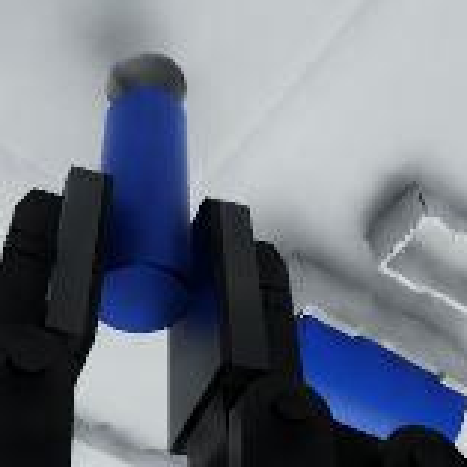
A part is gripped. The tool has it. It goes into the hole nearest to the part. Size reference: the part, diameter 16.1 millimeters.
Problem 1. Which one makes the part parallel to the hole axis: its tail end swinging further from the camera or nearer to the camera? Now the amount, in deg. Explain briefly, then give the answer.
If it were straight, the part would be seen about 28° from end-on
It's seen about 34° from end-on
Its tail end leans 34 - 28 = 6° further from the camera, so its leading end points nearer to the camera
Final answer: 6° nearer

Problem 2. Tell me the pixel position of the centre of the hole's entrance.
[146, 89]

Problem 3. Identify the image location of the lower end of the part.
[146, 120]

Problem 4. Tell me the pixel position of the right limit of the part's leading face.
[187, 121]

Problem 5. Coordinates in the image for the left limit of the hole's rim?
[105, 88]

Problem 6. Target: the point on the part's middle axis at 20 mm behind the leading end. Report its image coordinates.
[143, 183]

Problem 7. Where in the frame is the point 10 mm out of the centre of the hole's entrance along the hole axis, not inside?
[145, 111]

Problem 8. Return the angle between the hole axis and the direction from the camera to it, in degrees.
26

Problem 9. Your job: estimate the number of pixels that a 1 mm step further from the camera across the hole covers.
4.3

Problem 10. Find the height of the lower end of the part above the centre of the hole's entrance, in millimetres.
13.5

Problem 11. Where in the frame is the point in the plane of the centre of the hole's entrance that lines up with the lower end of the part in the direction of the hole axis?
[146, 90]

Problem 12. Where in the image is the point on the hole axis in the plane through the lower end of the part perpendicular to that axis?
[145, 119]
